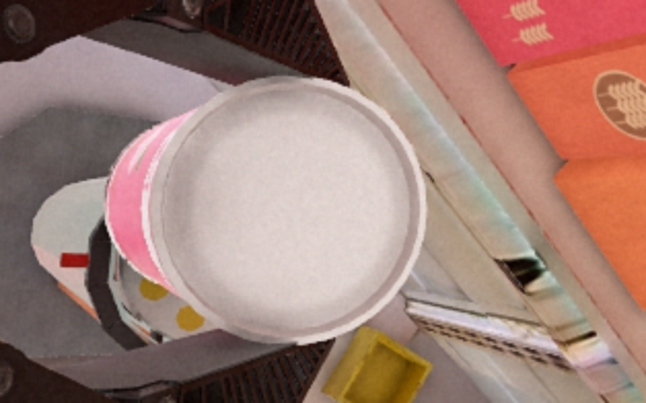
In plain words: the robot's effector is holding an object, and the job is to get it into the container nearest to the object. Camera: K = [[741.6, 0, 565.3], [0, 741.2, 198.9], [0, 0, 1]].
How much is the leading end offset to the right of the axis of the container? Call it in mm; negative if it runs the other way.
-4.5
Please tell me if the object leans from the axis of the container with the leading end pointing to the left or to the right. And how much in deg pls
Right, 3 deg
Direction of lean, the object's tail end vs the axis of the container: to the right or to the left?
Left
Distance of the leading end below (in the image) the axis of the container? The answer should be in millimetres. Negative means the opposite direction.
-21.7
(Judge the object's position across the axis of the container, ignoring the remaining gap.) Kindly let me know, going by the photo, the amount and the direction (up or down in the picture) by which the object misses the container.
Up, 21.7 mm
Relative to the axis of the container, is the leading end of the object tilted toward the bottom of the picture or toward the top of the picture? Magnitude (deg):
0 deg
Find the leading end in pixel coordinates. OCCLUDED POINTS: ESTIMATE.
(207, 203)
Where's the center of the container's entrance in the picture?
(219, 265)
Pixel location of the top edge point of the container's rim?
(218, 171)
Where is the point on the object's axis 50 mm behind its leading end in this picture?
(243, 206)
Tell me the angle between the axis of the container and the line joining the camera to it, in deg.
15 deg
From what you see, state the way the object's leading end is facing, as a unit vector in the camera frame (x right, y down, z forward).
[-0.60, -0.01, 0.80]
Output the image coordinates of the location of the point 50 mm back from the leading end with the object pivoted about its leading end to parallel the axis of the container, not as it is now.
(252, 205)
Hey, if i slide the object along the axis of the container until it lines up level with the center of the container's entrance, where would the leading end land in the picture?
(205, 203)
